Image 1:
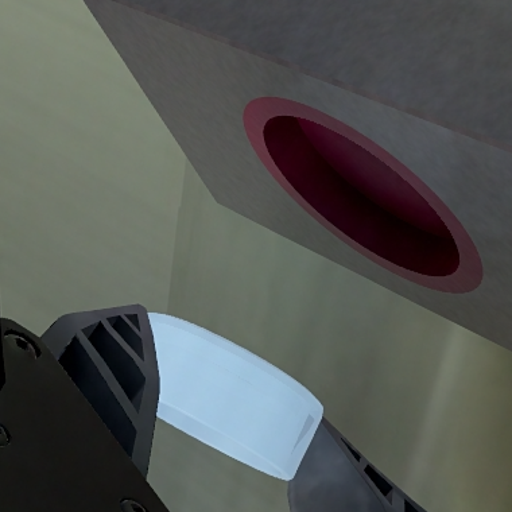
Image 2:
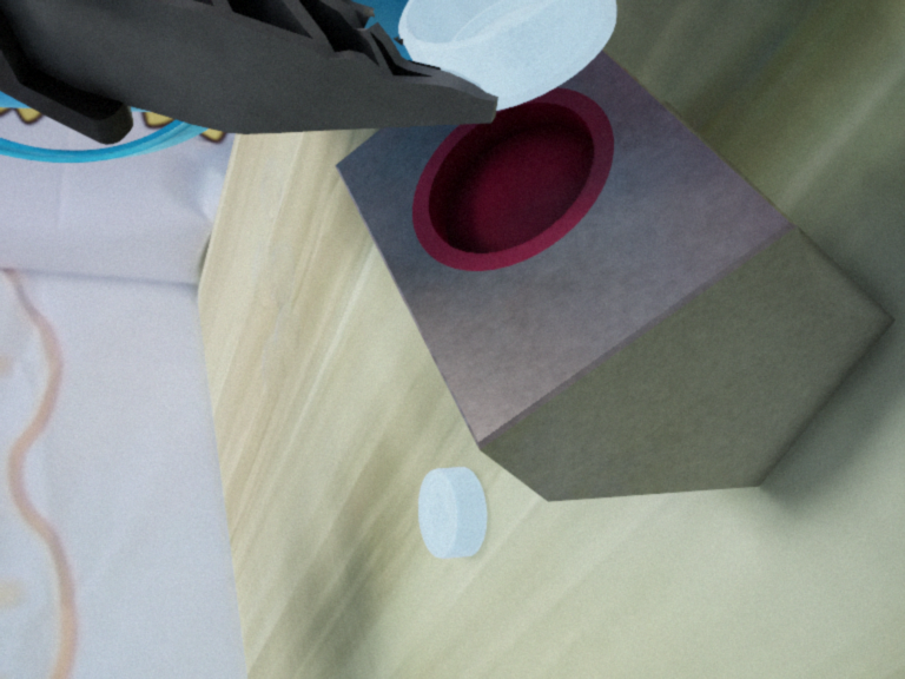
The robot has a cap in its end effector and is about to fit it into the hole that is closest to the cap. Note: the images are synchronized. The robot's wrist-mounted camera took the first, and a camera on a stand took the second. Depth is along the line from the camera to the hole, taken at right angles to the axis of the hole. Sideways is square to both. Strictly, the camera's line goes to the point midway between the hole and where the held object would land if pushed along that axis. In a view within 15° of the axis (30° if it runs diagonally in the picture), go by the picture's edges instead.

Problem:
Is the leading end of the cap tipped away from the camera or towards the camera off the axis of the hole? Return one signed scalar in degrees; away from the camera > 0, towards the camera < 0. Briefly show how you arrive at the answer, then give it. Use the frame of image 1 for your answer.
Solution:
If it were straight, the cap would be seen about 80° from end-on
It's seen about 82° from end-on
Its tail end leans 82 - 80 = 2° away from the camera, so its leading end points towards the camera
Answer: -2
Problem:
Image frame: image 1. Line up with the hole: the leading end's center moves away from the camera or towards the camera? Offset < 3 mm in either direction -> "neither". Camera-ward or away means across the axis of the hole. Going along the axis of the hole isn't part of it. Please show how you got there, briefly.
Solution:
Image 1: leading end at (234, 359), hole at (358, 198)
Image 2: leading end at (522, 51), hole at (507, 175)
Let g be the gap along the axis, d the offset away from image 1's camera, and s the offset to the right in image 1
s ≈ 0.4 mm
In image 1 it looks 31.9 mm out along the axis: 0.94 g + 0.33 d = 31.9
In image 2 it looks 13.6 mm across the axis (right is positive): 0.82 d + 0.58 s = 13.6
Solving: g = 28.2 mm, d = 16.3 mm
Answer: Towards
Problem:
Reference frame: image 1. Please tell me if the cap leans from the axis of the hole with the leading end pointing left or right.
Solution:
Left
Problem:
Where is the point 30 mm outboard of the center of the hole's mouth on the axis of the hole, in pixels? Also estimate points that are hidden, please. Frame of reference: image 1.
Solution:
(236, 352)
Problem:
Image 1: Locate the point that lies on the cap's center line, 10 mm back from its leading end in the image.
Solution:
(204, 416)
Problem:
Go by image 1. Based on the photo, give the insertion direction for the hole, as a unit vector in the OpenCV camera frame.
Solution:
[0.62, -0.73, 0.29]
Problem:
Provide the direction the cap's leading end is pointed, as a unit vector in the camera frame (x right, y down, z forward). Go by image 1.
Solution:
[0.47, -0.84, 0.27]
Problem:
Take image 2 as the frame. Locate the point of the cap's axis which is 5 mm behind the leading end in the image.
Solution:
(510, 24)
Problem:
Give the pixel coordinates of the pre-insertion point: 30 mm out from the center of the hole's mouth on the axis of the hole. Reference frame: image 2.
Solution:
(430, 69)
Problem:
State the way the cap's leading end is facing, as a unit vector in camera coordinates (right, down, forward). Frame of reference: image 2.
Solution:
[0.42, 0.61, 0.68]
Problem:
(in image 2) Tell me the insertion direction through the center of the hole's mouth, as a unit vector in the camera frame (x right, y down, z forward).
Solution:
[0.48, 0.45, 0.75]
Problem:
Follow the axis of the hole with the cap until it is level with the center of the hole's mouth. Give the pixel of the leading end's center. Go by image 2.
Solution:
(584, 158)
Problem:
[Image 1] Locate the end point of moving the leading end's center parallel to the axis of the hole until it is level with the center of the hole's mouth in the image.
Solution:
(339, 225)
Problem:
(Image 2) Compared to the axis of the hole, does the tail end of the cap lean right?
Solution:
Yes
